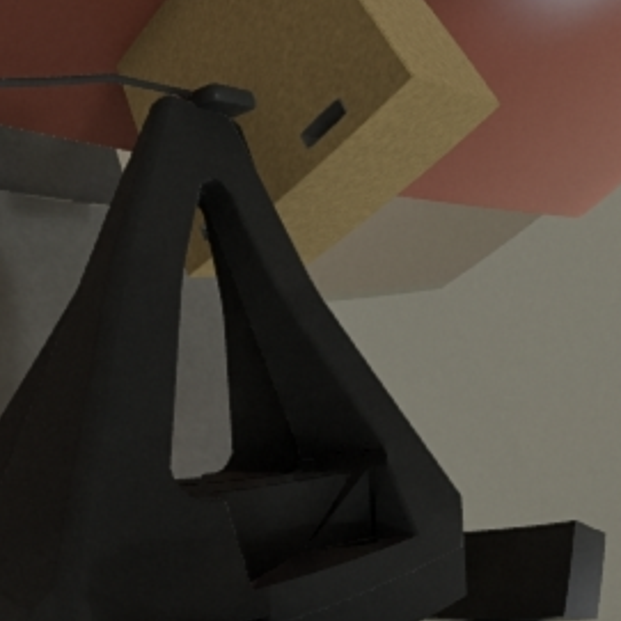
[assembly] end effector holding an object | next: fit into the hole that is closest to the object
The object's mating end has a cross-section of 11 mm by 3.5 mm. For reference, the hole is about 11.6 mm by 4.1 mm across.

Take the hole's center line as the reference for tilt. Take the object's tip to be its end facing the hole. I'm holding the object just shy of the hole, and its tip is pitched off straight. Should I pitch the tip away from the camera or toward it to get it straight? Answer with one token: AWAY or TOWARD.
TOWARD

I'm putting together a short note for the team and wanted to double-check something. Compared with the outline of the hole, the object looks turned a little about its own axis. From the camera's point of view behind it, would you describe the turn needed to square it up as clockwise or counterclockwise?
Counterclockwise

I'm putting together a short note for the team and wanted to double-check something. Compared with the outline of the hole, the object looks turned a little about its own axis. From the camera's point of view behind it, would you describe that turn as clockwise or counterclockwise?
Clockwise
